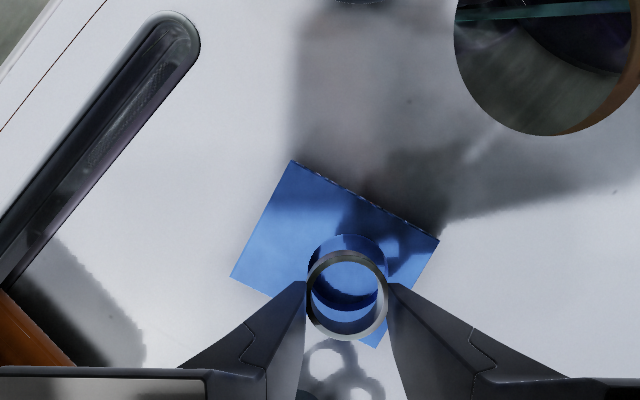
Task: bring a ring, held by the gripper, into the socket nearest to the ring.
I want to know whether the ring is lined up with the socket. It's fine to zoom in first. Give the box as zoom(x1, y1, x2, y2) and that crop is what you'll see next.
zoom(230, 170, 410, 350)
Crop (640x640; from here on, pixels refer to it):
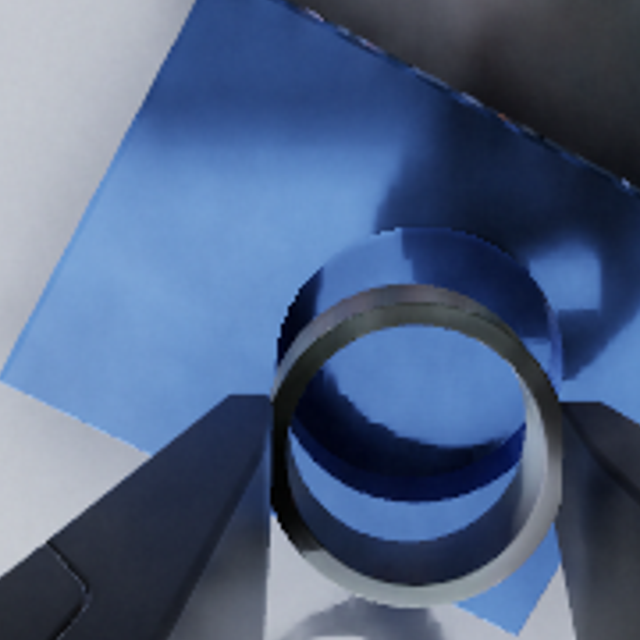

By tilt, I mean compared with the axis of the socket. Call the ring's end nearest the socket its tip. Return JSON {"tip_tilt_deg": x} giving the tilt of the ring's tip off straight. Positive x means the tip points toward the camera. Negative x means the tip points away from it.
{"tip_tilt_deg": -8}

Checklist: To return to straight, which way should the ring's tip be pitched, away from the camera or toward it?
The tip should be pitched 8° toward the camera.

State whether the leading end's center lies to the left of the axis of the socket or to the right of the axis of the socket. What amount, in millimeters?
3 mm left

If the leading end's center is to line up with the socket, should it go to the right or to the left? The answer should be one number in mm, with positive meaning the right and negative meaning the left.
3

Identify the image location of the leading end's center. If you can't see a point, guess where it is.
(407, 422)

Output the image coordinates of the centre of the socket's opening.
(419, 367)

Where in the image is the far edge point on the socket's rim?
(456, 497)

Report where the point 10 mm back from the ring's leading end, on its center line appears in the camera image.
(416, 454)

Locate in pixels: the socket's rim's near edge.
(382, 231)

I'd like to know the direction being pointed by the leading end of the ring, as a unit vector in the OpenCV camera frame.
[0.00, -0.01, 1.00]

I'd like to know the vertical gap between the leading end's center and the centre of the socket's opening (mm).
13

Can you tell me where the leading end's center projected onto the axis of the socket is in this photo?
(435, 416)

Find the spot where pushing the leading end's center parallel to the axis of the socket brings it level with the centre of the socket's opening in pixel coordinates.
(394, 372)

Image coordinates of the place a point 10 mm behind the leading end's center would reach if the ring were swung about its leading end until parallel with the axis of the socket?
(418, 468)
